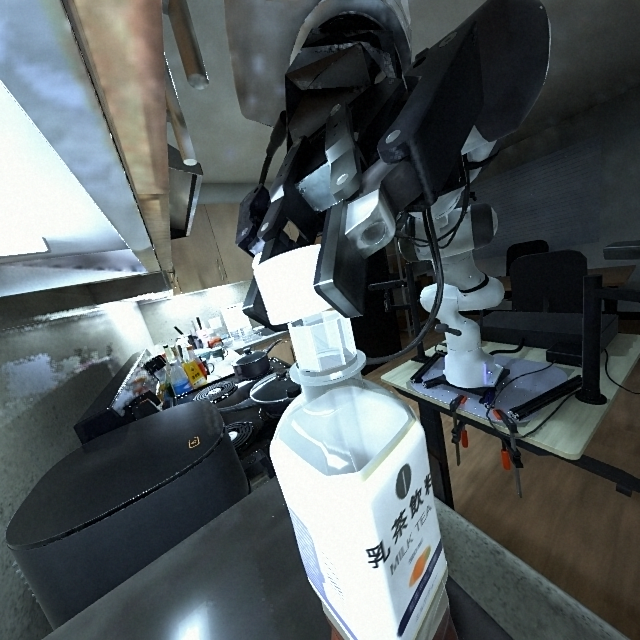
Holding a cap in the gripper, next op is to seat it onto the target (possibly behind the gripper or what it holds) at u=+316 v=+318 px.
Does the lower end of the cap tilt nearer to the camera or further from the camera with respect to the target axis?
nearer
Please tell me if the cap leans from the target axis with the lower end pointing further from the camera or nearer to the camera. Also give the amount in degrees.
3° nearer
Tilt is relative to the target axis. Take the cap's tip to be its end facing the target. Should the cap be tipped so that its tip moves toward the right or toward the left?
Its tip should move toward the left.
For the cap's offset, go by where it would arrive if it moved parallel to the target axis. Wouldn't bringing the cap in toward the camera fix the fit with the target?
No
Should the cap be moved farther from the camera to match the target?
Yes
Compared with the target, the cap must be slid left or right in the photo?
Right
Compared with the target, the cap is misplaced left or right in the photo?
Left
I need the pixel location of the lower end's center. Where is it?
[310, 311]
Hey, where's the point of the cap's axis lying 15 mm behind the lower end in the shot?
[298, 274]
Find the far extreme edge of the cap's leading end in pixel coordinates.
[310, 307]
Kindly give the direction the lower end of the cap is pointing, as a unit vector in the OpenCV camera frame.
[0.30, 0.94, 0.15]
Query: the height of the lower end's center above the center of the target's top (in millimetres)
4.2
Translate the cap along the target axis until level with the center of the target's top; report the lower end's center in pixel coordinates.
[312, 321]
